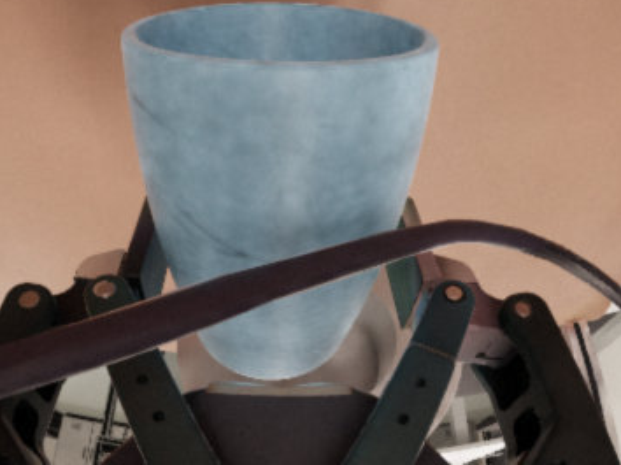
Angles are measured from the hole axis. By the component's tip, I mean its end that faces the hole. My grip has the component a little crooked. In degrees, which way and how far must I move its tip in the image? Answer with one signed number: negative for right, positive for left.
3.1°
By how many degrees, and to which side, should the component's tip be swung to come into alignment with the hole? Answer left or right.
3.1 degrees, left
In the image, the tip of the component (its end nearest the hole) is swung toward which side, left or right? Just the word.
right
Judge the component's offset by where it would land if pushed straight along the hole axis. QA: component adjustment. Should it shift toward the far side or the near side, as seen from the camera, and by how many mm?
Far side, 19 mm
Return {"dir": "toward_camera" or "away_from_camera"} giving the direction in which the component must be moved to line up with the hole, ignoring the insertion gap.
{"dir": "away_from_camera"}
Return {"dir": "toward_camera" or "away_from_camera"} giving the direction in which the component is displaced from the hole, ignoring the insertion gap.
{"dir": "toward_camera"}
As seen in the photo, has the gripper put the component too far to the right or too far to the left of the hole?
It has put it too far to the left.
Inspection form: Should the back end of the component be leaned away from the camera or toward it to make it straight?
The back end should be leaned 17.3° toward the camera.
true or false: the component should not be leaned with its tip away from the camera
false
